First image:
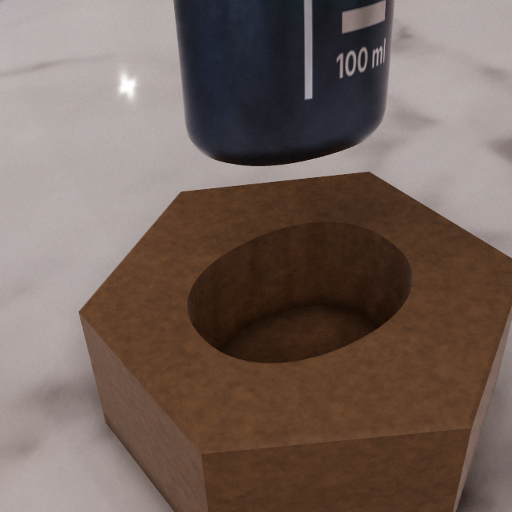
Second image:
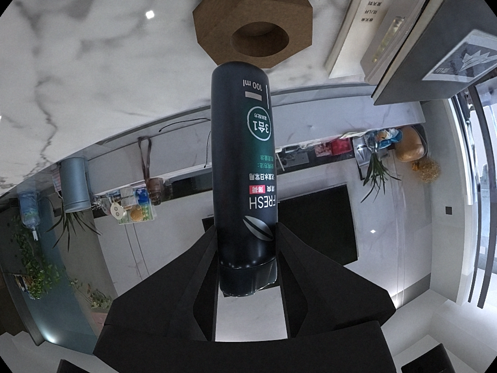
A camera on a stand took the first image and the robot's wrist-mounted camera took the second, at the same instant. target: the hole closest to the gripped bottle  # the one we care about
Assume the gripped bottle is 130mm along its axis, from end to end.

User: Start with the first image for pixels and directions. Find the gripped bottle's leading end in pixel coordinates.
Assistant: [285, 138]
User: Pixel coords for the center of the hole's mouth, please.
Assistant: [299, 286]
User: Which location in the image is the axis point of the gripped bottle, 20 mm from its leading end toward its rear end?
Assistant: [287, 25]
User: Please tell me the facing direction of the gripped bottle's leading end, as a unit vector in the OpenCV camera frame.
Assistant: [0.05, 0.84, 0.53]
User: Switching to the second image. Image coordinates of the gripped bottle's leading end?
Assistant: [240, 73]
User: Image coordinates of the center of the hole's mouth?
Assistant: [261, 41]
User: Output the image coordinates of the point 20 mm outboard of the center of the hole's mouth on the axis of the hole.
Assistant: [269, 64]
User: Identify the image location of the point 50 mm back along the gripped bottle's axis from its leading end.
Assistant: [243, 149]
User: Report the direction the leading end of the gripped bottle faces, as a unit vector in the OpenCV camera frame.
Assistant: [-0.04, -1.00, 0.00]
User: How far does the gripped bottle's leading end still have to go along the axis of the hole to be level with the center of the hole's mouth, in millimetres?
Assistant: 20.0 mm
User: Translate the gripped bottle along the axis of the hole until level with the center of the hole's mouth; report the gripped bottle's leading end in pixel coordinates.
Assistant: [234, 49]
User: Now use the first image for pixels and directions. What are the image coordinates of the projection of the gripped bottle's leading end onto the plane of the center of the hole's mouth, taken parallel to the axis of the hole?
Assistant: [286, 226]
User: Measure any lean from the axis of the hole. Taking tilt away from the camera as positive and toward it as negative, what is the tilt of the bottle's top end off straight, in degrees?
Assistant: +10°
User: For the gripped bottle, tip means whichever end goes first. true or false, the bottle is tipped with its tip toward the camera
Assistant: true
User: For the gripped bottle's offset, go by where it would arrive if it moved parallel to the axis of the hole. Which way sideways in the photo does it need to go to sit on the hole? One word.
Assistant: right
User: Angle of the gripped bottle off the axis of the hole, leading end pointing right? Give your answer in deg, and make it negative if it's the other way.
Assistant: -2
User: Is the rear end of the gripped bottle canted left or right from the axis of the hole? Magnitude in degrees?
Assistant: Right, 2°
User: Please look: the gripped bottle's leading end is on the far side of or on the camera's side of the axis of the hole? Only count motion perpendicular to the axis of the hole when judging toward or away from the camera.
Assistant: Far side
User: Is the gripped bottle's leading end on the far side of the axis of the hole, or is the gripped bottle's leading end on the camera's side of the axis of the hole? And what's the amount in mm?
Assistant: Far side, 18.4 mm
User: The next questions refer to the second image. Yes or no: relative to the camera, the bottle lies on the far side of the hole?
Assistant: Yes
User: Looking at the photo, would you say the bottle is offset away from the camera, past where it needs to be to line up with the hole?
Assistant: Yes
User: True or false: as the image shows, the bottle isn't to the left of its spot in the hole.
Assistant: False
